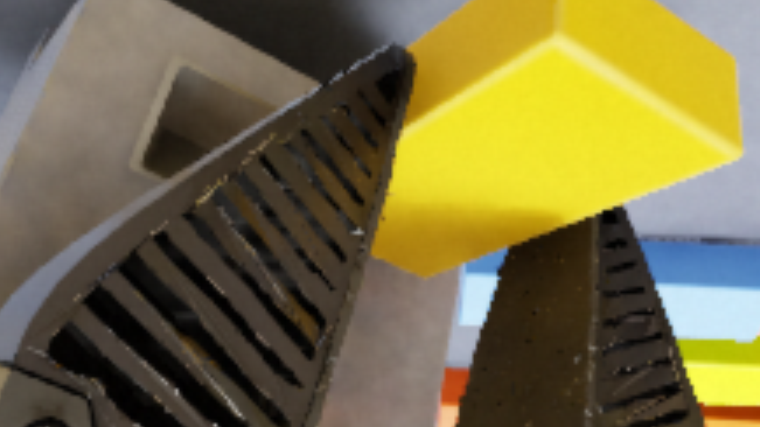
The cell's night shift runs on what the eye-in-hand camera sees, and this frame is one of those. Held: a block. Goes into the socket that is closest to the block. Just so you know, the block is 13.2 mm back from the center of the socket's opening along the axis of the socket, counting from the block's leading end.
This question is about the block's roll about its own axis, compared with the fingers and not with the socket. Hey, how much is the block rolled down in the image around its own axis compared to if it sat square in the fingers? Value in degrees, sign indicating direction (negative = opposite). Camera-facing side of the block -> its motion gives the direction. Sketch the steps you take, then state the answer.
Across its leading end, its midline runs from (280, 170) to (431, 240)
Square in the fingers, that would run from (281, 168) to (431, 242)
So it's rolled about 1° down in the image
Final answer: 1

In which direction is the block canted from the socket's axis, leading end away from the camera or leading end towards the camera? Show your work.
If it were straight, the block would be seen about 36° from end-on
It's seen about 38° from end-on
Its tail end leans 38 - 36 = 2° away from the camera, so its leading end points towards the camera
Final answer: towards

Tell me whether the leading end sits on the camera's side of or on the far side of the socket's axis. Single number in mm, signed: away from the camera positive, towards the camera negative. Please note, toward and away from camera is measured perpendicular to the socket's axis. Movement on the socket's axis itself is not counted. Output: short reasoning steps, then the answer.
Leading end at (359, 207), socket at (253, 157)
Gap along the axis ≈ 13.2 mm
Pushed straight in, it lands at (316, 224)
Its miss has a component of 27.3 px away from the camera
Scale that way ≈ 5.17 px/mm
Offset = 27.3 / 5.17 = 5.3 mm
Final answer: 5.3

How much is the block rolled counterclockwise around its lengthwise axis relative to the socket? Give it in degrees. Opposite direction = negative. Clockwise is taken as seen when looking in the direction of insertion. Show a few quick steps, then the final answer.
Across its leading end, its midline runs from (280, 170) to (431, 240)
Matched to the socket, that would run from (280, 170) to (431, 240)
So it's rolled about 0°
Final answer: 0

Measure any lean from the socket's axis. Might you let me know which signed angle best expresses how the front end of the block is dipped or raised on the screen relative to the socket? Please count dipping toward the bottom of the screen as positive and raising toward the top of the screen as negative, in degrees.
+4°

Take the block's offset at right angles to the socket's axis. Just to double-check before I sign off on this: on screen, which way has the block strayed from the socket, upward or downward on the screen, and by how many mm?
Downward, 14.6 mm

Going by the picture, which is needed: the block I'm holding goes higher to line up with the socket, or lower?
higher
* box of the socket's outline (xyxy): [139, 62, 349, 248]
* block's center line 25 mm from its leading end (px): (460, 152)
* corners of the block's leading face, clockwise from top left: (291, 131), (437, 202), (425, 281), (269, 212)
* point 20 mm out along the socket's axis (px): (315, 120)
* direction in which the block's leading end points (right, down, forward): [-0.56, 0.38, 0.74]
